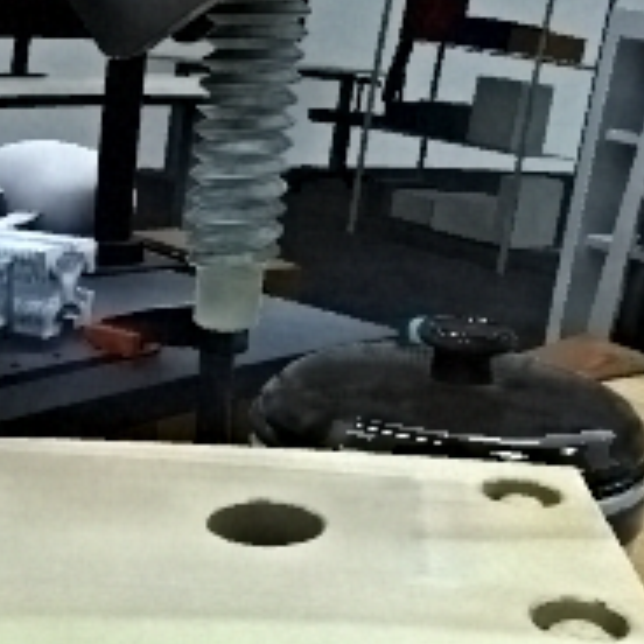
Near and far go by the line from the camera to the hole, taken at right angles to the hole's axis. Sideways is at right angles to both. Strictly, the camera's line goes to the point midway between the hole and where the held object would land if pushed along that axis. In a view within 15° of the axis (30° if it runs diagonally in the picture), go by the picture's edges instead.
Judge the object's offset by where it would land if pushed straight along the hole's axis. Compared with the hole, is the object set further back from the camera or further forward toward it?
Further back
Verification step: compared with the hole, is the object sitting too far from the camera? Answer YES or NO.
YES
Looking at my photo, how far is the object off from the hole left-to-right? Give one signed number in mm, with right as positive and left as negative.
-6 mm
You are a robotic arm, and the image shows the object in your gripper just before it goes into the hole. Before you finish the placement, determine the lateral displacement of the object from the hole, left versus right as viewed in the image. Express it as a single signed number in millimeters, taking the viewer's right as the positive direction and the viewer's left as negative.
-6 mm
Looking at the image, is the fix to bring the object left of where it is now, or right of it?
The fix is to bring it right.
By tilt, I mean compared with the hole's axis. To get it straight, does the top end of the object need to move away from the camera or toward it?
Away
